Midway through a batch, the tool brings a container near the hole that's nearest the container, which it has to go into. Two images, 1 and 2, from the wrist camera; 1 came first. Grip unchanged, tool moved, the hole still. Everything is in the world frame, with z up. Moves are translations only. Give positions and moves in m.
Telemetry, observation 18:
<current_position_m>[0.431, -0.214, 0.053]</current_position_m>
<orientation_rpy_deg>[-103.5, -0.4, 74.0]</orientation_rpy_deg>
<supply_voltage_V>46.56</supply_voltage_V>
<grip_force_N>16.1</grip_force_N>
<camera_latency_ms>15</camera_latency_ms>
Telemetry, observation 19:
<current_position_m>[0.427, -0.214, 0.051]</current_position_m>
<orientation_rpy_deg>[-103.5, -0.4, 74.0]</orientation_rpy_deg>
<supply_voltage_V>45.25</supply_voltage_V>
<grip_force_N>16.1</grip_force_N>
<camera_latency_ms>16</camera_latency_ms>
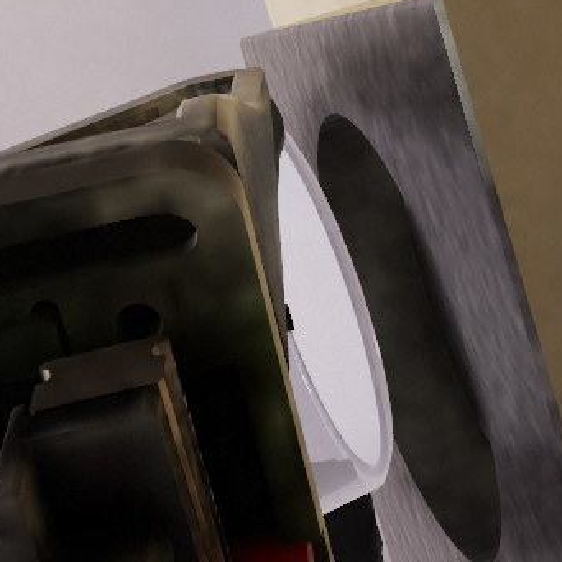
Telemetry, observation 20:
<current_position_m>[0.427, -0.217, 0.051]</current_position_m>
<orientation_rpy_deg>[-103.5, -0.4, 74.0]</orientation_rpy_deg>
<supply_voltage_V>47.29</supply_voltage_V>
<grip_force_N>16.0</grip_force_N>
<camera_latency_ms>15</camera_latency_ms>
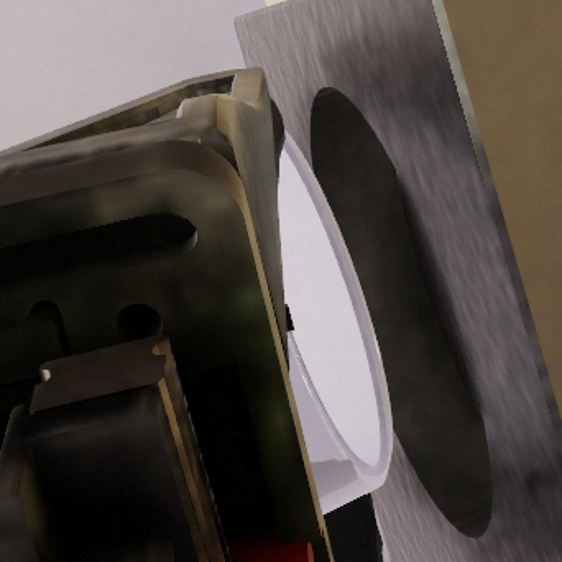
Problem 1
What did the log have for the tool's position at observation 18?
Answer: [0.431, -0.214, 0.053]
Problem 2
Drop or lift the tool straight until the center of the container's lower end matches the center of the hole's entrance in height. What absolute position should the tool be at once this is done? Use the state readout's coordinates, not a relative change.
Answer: [0.427, -0.217, 0.047]
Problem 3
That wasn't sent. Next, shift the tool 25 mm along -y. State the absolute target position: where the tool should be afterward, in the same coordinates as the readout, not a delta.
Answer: [0.427, -0.242, 0.051]
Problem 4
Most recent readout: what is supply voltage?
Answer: 47.29 V
